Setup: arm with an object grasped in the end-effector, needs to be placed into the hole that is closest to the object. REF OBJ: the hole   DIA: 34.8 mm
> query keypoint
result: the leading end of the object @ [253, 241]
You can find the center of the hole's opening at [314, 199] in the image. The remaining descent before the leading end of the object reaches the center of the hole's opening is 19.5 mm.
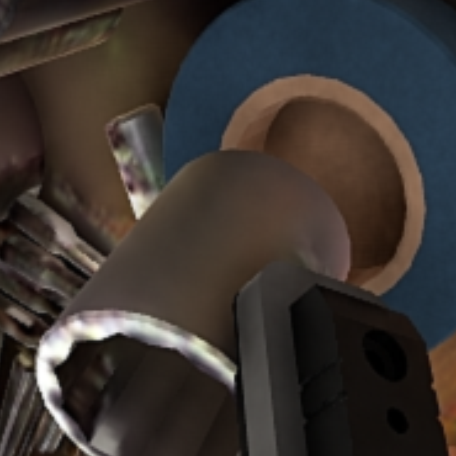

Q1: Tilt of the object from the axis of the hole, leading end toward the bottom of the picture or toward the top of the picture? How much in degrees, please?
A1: Up, 17 deg
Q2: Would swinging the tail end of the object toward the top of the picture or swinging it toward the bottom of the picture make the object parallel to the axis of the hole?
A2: Up
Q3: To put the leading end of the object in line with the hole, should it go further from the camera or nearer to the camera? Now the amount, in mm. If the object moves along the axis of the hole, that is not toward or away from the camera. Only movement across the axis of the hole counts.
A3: Nearer, 1 mm
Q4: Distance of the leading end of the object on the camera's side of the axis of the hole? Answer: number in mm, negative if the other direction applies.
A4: -1
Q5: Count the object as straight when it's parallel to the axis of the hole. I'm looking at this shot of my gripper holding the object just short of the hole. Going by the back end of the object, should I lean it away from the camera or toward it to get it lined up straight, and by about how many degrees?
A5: Away from the camera, 3°
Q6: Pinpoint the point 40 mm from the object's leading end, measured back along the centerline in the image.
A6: [153, 416]
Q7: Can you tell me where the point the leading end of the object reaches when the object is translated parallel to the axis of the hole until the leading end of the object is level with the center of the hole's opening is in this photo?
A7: [312, 202]
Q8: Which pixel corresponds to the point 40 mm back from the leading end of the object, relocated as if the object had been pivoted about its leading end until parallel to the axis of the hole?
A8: [84, 354]
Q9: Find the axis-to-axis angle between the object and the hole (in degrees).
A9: 17 deg
